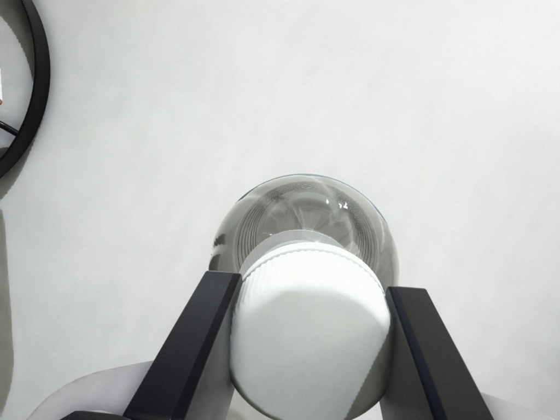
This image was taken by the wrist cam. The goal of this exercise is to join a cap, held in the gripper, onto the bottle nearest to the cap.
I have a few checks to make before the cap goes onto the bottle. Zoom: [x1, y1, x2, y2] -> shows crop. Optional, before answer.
[200, 140, 480, 420]
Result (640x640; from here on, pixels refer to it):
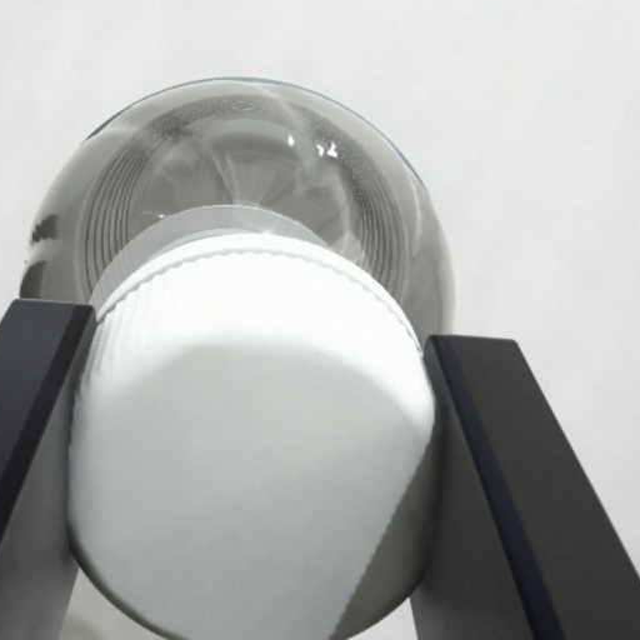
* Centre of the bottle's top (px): (226,353)
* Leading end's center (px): (249,397)
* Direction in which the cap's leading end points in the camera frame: [0.06, -0.28, 0.96]
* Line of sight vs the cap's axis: 29.7°

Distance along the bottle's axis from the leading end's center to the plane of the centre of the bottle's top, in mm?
Hard to tell when looking along the axis: about 13 to 25 mm. A side view would settle it.
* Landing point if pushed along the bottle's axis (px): (250,348)
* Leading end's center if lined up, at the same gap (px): (220,403)

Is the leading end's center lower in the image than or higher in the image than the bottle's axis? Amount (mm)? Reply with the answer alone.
Higher, 1 mm

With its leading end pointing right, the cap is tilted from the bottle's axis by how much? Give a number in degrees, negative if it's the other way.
-0.6

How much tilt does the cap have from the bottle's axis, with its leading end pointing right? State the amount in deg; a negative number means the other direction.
-0.6

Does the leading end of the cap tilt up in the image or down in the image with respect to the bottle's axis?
Up

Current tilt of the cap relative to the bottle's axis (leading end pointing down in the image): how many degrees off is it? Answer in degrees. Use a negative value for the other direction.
-15.4
